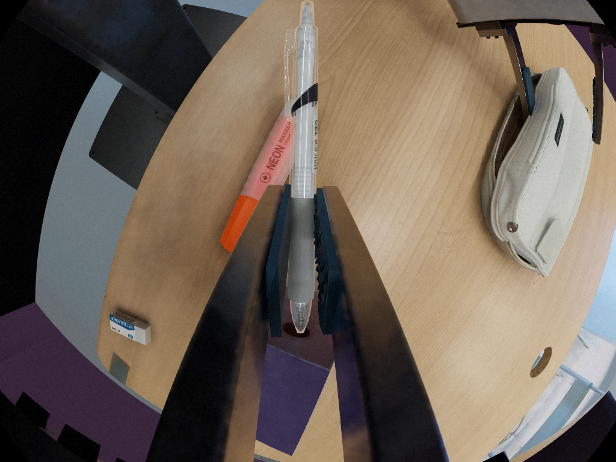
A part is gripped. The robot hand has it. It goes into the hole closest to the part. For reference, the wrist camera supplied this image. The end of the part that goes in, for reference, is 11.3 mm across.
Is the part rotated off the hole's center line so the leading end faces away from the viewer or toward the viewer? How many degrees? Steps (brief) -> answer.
If it were straight, the part would be seen about 62° from end-on
It's seen about 55° from end-on
Its back end leans 62 - 55 = 7° toward the viewer, so its leading end points away from the viewer
So: away, 7 degrees

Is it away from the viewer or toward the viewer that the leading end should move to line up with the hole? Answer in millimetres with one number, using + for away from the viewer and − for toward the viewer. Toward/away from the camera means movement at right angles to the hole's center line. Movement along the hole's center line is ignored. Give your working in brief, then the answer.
Leading end at (300, 331), hole at (296, 329)
Gap along the axis ≈ 1.8 mm
Pushed straight in, it lands at (299, 334)
Its miss has a component of 3.6 px toward the viewer
Scale that way ≈ 1.0 px/mm
Offset = 3.6 / 1.0 = 3.6 mm
So: 3.6

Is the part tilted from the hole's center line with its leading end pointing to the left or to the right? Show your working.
Leading end at (300, 331)
50 mm back along its center line: (301, 220)
If it were straight, that would be at (332, 223)
The difference has a component of 29.3 px to the left
At about 2.52 px/mm, that's 29.3 / 2.52 = 11.6 mm
Its back end leans asin(11.6 / 50) = 13° that way, so its leading end points to the right
So: right

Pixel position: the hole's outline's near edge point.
(294, 336)

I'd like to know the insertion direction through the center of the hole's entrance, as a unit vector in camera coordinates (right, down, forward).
[-0.26, 0.96, 0.09]

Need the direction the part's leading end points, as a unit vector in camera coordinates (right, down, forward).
[-0.02, 0.98, 0.20]

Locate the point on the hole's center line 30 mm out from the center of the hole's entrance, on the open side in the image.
(313, 270)
